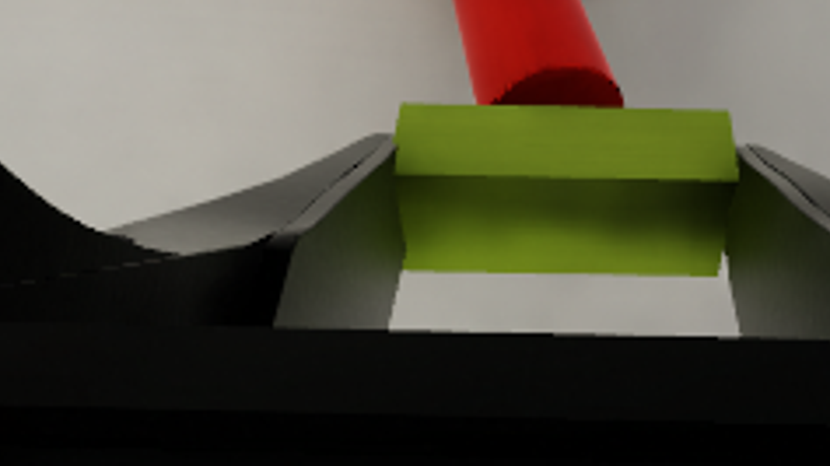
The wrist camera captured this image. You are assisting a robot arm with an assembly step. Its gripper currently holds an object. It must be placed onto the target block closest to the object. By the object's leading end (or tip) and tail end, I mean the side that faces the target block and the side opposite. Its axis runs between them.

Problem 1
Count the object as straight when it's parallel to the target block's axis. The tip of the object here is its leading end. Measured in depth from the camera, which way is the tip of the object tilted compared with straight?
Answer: Toward the camera

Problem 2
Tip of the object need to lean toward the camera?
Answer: No

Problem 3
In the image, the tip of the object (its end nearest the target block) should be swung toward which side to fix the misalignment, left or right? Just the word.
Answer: left

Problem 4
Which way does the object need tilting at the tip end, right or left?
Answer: Left

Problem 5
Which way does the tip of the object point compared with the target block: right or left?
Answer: Right
